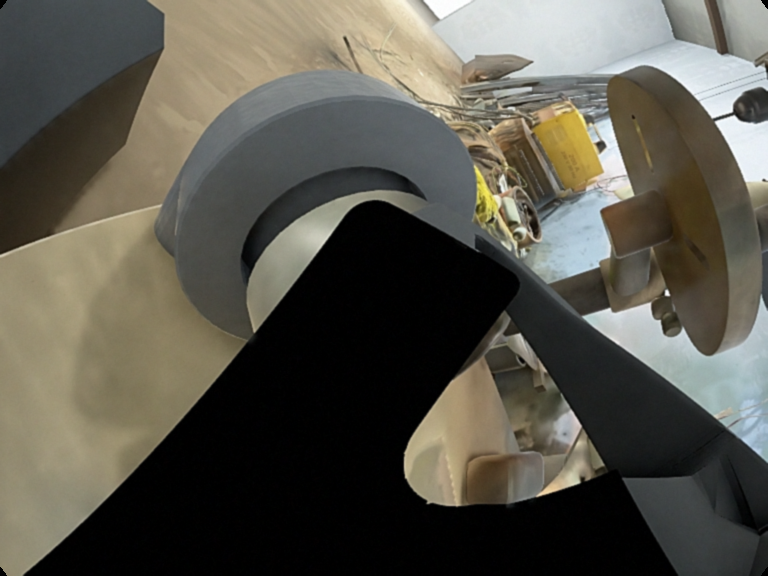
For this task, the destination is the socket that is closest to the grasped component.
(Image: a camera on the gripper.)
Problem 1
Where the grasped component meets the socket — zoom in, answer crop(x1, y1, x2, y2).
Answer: crop(180, 50, 500, 370)
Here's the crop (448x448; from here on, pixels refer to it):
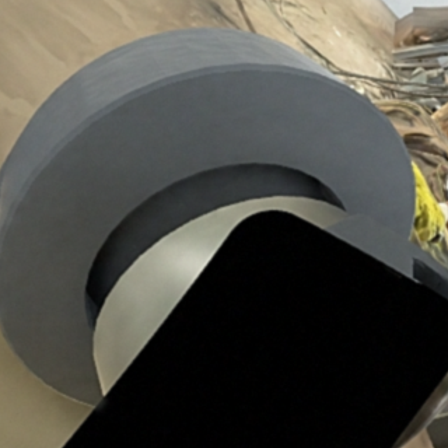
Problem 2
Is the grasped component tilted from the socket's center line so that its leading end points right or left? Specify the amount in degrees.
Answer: 1.7 degrees left
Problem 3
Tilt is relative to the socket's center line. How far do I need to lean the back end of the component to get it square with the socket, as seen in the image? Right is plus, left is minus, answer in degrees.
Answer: -1.7°
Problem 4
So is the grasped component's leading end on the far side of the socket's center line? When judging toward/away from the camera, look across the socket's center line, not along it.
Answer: no
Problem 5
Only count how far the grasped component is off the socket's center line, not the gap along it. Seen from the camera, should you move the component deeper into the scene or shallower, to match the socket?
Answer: Deeper
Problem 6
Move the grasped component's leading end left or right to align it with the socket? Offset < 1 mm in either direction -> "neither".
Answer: neither
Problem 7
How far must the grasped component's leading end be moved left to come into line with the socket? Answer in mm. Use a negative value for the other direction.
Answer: -0.1
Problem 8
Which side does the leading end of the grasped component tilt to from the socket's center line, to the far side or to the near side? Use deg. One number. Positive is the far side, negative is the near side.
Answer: -0.6
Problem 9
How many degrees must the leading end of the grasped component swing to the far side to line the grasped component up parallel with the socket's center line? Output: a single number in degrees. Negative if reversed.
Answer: 0.6
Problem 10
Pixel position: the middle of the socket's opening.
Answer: (226, 288)
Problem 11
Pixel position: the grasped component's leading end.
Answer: (243, 323)
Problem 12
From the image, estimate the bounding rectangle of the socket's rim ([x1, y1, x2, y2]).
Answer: [84, 163, 351, 375]
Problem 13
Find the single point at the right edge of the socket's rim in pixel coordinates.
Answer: (351, 230)
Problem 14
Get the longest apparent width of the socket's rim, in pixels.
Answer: 281
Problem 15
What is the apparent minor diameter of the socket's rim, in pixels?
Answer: 193
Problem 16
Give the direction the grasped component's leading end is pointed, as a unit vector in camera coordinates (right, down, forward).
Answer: [-0.43, -0.73, 0.53]
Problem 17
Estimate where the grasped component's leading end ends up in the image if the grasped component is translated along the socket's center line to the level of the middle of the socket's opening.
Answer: (223, 281)
